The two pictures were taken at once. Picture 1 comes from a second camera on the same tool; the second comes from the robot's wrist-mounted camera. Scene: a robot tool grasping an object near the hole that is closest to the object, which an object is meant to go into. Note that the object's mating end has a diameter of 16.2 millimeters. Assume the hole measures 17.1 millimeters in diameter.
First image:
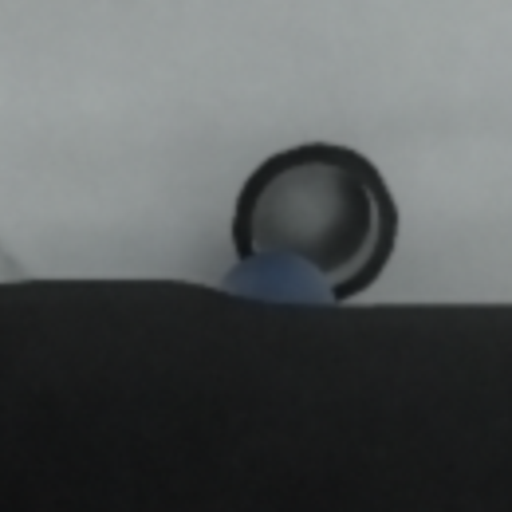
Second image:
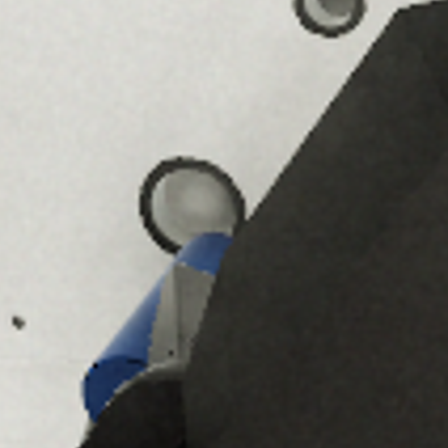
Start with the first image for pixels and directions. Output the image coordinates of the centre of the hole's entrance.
(315, 227)

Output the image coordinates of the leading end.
(273, 309)

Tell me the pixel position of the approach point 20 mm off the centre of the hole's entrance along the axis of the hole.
(331, 260)

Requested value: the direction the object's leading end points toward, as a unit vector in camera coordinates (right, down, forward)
[-0.09, -0.21, 0.97]

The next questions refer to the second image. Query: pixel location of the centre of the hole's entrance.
(192, 211)

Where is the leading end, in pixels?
(218, 269)

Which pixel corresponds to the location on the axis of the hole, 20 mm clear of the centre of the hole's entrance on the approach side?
(157, 251)

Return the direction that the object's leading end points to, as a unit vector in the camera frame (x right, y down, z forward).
[0.27, -0.47, 0.84]

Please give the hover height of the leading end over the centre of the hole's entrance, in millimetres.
3

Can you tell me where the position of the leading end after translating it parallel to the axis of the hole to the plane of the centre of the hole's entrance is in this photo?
(222, 263)

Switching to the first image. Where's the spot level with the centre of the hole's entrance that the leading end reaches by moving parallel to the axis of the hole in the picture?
(272, 303)

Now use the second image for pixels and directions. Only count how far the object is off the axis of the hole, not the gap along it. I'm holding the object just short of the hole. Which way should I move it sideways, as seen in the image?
Left.

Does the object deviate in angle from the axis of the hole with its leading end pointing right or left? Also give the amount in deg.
0°

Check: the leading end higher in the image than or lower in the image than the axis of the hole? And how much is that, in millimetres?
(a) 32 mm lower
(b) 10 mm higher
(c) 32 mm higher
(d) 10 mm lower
d

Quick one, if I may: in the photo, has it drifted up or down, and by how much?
Down, 10 mm
